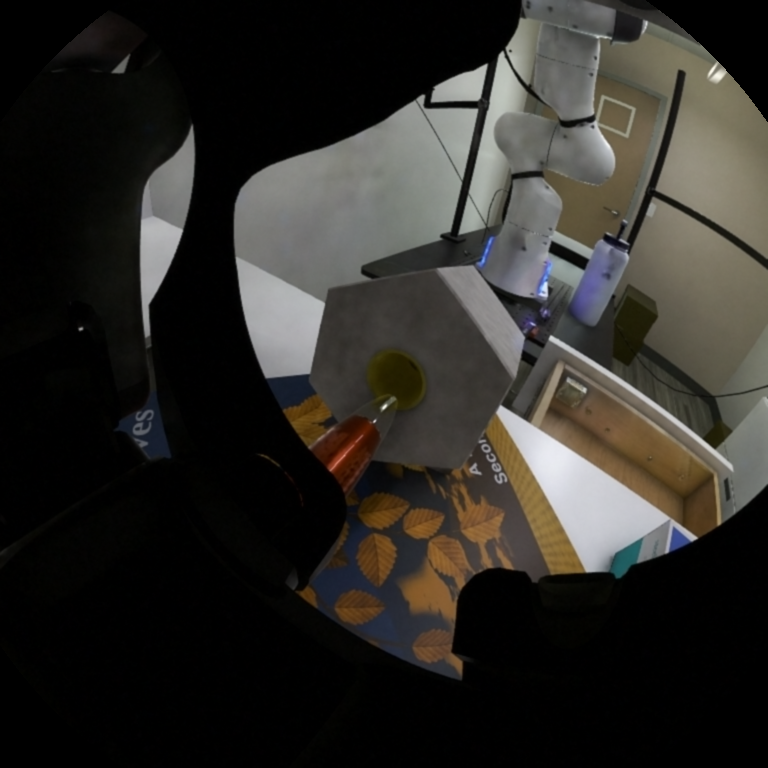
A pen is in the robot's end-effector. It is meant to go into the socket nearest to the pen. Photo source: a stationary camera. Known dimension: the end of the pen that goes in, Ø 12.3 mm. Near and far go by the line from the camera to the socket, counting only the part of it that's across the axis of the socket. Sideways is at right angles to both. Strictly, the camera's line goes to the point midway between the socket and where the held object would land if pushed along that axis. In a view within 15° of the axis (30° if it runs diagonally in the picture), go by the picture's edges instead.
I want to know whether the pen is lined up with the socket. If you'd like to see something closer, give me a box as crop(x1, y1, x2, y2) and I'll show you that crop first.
crop(260, 310, 460, 510)
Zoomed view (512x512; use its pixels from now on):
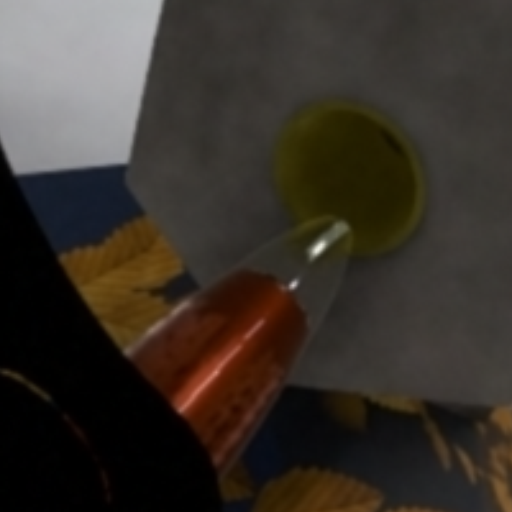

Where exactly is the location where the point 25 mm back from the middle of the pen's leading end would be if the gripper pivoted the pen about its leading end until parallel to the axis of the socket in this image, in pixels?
(204, 350)

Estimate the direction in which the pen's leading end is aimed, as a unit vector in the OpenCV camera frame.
[0.47, -0.47, 0.74]

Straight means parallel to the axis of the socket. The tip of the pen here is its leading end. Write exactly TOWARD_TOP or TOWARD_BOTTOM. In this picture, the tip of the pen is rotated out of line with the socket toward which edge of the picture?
TOWARD_TOP

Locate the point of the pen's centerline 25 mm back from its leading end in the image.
(201, 379)

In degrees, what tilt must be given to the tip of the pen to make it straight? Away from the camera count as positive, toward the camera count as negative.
+7.0°

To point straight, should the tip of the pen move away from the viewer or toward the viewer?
away

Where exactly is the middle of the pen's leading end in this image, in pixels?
(337, 229)

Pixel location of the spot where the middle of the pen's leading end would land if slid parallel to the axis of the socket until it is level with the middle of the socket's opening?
(339, 227)

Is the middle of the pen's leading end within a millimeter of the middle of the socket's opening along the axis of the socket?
yes

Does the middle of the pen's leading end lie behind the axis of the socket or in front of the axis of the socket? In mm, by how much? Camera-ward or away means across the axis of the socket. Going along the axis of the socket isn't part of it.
behind, 4.5 mm

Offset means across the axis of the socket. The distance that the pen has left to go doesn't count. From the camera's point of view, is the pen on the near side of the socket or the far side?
The far side.

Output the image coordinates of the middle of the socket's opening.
(346, 180)

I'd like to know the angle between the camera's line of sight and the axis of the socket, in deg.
33.2 degrees

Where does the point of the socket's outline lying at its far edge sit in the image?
(301, 220)

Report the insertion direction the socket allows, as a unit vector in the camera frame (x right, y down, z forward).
[0.45, -0.36, 0.82]

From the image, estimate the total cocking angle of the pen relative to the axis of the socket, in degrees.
8.2 degrees
